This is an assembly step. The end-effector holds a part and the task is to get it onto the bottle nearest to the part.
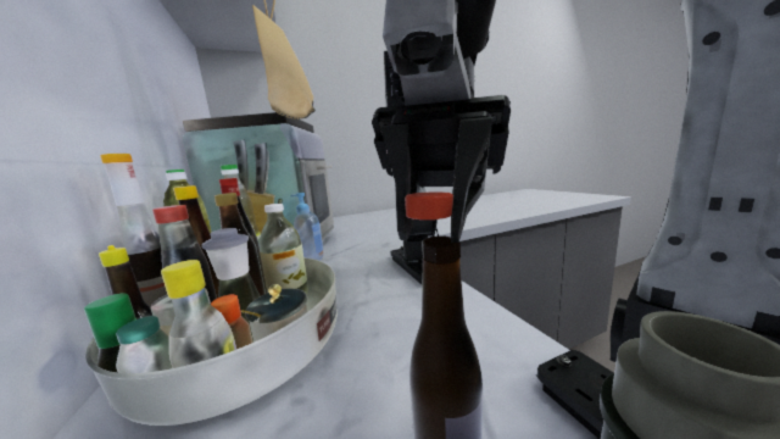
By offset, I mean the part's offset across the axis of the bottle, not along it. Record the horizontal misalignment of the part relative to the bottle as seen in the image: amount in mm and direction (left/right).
6.6 mm left

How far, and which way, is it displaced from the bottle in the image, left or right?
6.6 mm left
